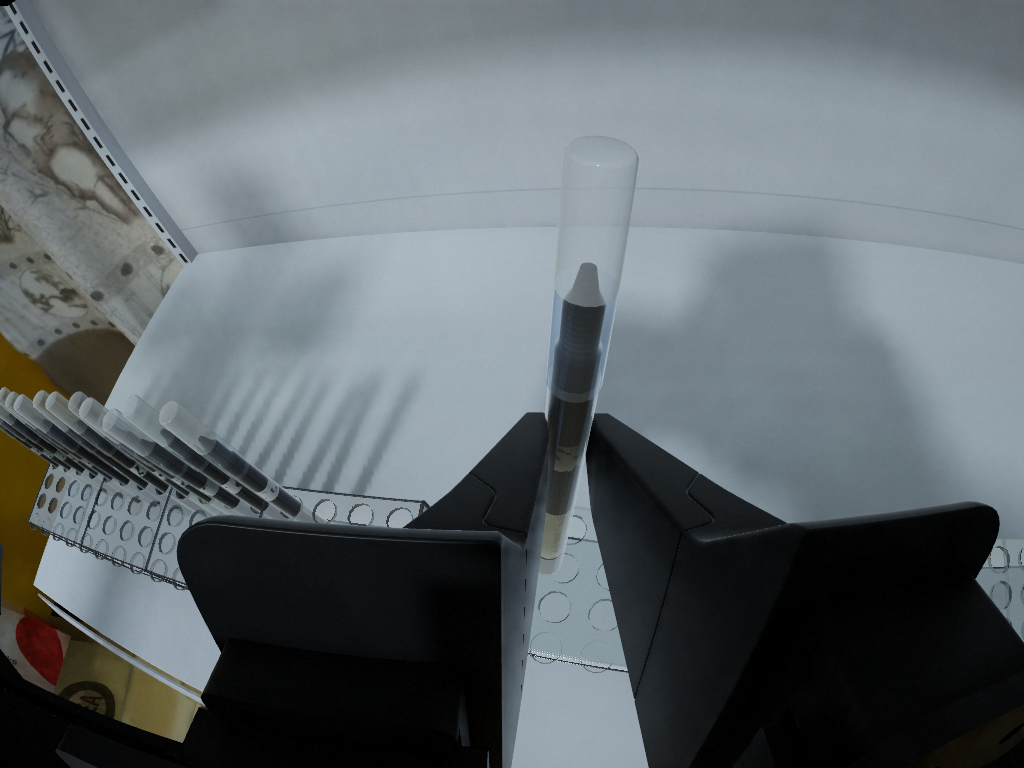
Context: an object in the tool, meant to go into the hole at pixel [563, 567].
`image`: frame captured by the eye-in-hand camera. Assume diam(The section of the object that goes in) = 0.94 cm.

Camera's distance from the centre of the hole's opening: 20.4 cm
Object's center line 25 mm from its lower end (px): (552, 528)
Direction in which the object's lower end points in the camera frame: [0.00, 0.66, 0.75]
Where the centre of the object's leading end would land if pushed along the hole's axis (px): (559, 582)
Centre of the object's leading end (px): (546, 562)

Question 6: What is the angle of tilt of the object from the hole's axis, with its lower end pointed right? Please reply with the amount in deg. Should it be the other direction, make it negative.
-11.9

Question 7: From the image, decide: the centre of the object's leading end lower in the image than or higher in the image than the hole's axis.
Lower

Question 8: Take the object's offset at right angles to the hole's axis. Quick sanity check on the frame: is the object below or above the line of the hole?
Below

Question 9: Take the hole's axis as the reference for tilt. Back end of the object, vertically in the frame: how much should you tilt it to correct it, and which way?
8.0°, down

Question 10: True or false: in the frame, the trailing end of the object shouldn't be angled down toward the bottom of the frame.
False

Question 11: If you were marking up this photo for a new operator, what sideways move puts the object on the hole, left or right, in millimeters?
Right, 1.6 mm

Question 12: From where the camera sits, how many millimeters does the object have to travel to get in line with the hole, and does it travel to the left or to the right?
1.6 mm, to the right
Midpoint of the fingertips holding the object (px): (560, 436)
